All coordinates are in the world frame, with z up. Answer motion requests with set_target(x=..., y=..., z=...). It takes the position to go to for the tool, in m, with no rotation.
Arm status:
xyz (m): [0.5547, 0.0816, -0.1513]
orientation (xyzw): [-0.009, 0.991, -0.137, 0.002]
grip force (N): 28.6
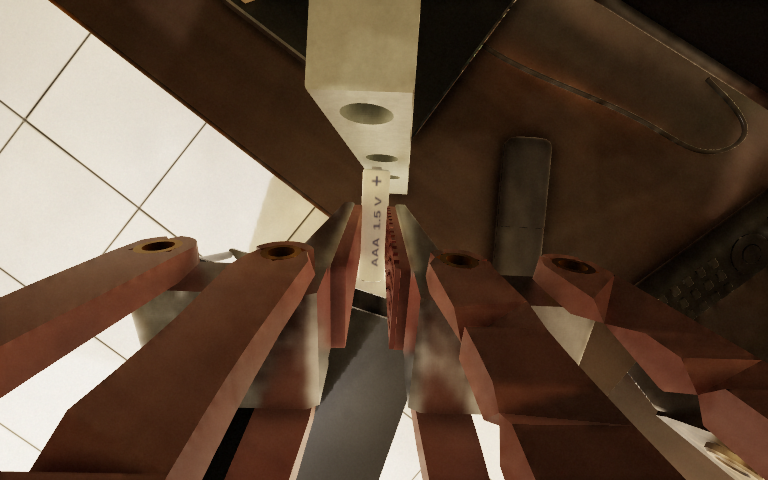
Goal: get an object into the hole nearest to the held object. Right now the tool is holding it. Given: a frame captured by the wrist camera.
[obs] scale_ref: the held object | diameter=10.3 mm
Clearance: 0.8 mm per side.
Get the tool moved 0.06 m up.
set_target(x=0.5547, y=0.0816, z=-0.0913)
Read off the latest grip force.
28.6 N
